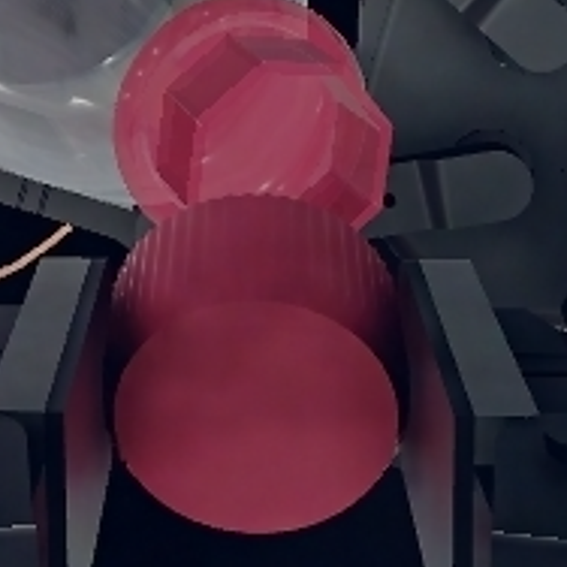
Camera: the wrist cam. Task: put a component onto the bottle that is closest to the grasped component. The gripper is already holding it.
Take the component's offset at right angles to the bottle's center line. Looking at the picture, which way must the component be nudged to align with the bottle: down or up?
Up
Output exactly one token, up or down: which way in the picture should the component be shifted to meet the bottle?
up
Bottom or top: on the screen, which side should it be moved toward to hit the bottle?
top
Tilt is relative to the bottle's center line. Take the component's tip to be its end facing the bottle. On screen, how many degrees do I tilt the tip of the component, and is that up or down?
12°, down
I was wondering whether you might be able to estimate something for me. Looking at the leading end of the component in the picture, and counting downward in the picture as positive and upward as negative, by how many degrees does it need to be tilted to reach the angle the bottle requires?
+12°
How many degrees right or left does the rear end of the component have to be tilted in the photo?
19° right.
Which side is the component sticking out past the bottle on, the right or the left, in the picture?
left
